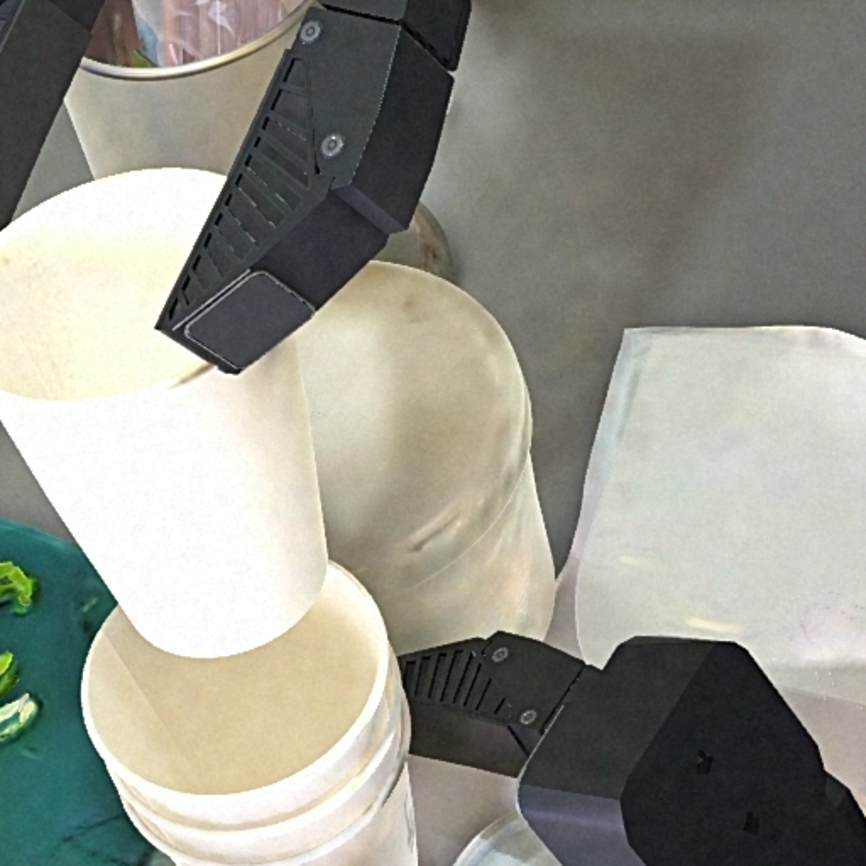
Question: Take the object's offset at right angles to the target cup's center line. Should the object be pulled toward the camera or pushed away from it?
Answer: pulled

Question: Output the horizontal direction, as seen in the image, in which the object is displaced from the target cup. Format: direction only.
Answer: right

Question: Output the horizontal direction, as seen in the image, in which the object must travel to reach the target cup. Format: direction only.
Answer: left

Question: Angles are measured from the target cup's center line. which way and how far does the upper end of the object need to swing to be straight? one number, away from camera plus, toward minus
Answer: -6°
